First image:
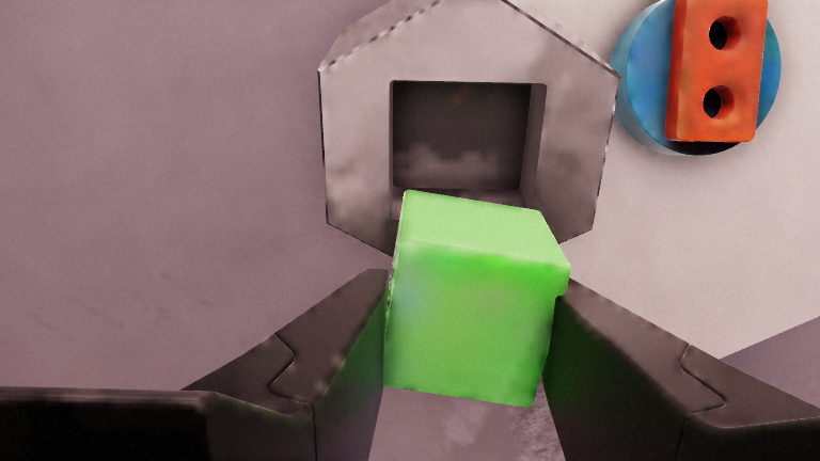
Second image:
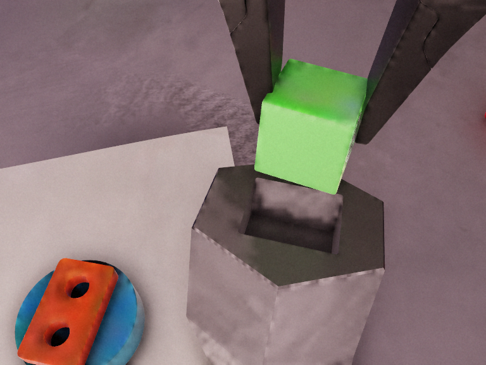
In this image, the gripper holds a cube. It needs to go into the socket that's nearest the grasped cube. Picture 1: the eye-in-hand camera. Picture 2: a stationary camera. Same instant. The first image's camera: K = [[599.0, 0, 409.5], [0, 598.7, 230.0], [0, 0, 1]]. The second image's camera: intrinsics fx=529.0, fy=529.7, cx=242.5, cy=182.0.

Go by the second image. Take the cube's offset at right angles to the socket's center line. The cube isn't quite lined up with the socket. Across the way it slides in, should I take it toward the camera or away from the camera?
toward

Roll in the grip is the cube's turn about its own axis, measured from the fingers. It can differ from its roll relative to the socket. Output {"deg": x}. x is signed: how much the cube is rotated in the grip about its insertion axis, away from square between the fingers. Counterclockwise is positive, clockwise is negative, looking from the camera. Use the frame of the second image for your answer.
{"deg": -8}

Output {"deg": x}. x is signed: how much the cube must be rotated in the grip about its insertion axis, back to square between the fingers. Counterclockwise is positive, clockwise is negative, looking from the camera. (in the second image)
{"deg": 8}

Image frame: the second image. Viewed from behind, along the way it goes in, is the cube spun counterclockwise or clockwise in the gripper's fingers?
clockwise

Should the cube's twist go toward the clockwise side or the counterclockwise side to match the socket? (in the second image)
counterclockwise

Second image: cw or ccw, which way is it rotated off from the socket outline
cw

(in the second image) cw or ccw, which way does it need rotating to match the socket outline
ccw

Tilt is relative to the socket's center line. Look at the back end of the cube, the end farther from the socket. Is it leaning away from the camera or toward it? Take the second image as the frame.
Toward it
